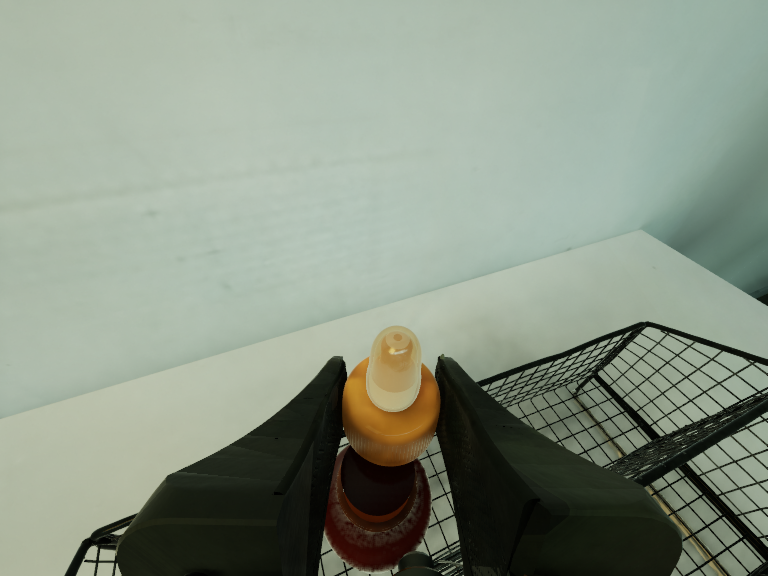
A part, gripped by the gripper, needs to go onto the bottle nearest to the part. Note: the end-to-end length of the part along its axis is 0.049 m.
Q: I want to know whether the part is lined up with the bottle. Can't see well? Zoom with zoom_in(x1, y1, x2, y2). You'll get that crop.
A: zoom_in(220, 266, 530, 576)
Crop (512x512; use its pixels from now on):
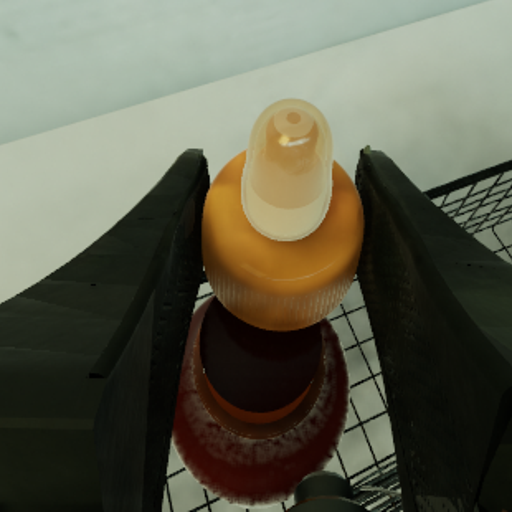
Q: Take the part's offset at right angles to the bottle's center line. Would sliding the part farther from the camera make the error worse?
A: Yes
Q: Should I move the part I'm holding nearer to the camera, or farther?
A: I should move it nearer.
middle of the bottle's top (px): (260, 336)
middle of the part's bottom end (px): (279, 245)
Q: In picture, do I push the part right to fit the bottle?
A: No
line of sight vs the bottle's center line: 13°
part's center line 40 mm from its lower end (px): (287, 141)
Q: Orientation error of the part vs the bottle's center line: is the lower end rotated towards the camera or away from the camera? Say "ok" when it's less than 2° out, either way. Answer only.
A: ok
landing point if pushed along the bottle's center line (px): (279, 257)
